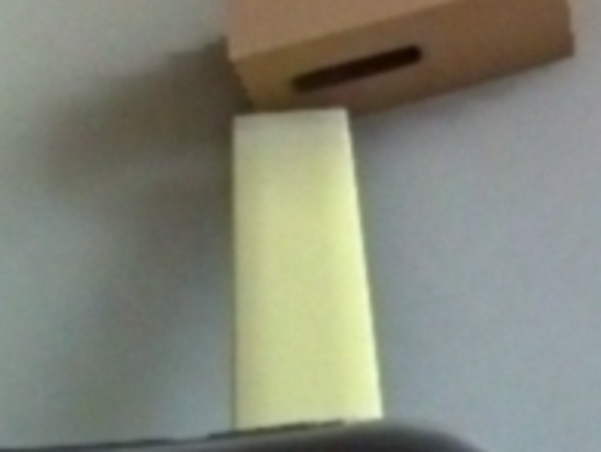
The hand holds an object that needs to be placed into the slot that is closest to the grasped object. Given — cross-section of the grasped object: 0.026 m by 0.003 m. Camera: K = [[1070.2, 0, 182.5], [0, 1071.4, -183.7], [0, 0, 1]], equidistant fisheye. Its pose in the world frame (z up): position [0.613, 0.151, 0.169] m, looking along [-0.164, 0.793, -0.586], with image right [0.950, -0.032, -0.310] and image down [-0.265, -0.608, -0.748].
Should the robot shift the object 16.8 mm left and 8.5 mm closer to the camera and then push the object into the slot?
No. That move goes the wrong way. Tilt the object's tail end 12° farther from the camera, pivoting on its leading end. Turn it 13° counterclockwise, as seen from its tail end. Shift the object 16.8 mm right and 8.5 mm closer to the camera. Then slide it straight in.

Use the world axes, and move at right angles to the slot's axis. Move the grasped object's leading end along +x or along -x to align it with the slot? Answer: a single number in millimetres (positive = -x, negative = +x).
-17.7

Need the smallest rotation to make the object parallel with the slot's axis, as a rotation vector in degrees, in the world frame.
[12, 0, 0]

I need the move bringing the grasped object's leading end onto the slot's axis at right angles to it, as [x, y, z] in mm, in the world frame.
[17.7, 0.0, 6.3]

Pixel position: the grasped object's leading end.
(288, 117)

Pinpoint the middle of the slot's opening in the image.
(356, 69)

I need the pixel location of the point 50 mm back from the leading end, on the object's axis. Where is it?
(299, 286)

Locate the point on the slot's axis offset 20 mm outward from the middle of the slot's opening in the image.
(369, 141)

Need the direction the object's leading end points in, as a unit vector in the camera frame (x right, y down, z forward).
[0.03, -0.44, 0.90]

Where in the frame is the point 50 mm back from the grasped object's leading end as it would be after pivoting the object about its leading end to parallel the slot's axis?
(312, 312)

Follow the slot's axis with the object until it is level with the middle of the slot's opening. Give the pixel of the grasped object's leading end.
(287, 103)

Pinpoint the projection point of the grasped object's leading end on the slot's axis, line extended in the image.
(359, 83)
